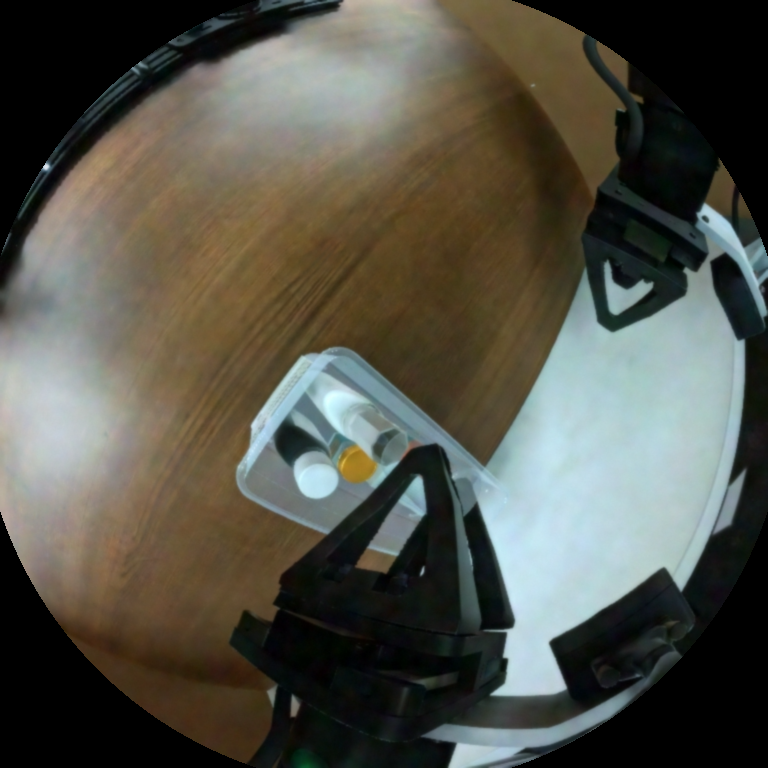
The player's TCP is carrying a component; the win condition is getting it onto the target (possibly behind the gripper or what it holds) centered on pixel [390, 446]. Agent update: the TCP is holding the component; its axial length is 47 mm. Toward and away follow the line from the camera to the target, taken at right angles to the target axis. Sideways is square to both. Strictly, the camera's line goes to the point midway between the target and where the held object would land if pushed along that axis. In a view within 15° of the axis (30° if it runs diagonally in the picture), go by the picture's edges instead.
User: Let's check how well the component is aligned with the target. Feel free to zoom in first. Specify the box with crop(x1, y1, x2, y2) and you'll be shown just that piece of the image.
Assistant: crop(350, 390, 460, 500)
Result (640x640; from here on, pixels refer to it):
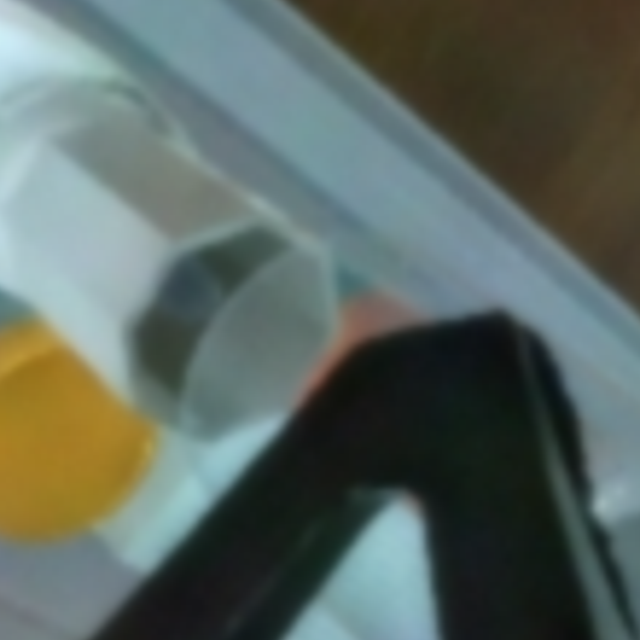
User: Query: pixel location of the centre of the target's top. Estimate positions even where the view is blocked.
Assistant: (234, 331)
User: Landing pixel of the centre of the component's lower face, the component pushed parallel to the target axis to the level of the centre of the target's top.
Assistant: (266, 332)
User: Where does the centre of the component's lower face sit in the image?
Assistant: (326, 381)
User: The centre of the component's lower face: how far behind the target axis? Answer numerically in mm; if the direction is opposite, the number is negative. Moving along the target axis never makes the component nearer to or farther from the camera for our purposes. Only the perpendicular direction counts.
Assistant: 3.3
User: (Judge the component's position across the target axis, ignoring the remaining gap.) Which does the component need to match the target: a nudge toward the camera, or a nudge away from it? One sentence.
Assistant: It needs a nudge toward the camera.
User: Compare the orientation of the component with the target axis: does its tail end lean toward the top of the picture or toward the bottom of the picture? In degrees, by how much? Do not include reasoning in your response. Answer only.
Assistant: Down, 1 degree
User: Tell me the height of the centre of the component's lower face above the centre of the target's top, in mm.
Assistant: 12.0 mm
